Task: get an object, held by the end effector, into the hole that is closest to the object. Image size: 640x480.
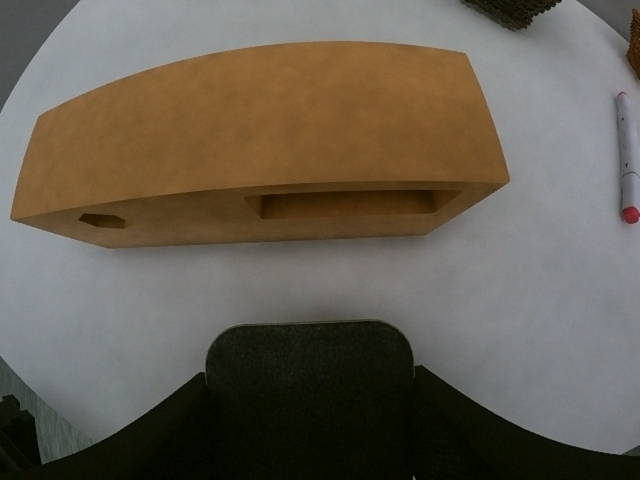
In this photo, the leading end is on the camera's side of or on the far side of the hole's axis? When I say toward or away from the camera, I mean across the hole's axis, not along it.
far side
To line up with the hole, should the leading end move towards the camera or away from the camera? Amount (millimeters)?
towards, 4.2 mm
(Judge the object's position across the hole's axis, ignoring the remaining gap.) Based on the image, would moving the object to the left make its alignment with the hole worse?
Yes
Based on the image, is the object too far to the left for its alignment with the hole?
Yes
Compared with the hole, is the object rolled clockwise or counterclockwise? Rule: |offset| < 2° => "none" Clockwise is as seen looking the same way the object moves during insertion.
clockwise
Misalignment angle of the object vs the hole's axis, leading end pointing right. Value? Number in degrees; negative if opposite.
-0.8
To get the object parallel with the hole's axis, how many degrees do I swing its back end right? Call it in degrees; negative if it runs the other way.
-0.8
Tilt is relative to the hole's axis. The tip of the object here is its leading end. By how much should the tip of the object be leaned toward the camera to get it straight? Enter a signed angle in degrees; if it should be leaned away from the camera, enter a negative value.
4.2°
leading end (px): [307, 321]
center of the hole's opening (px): [354, 204]
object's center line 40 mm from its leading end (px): [315, 458]
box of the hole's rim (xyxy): [242, 190, 464, 219]
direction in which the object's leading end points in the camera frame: [-0.05, -0.96, 0.26]
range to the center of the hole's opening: 7.3 cm
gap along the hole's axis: 29.3 mm
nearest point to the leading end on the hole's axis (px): [360, 320]
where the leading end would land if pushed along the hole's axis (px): [303, 212]
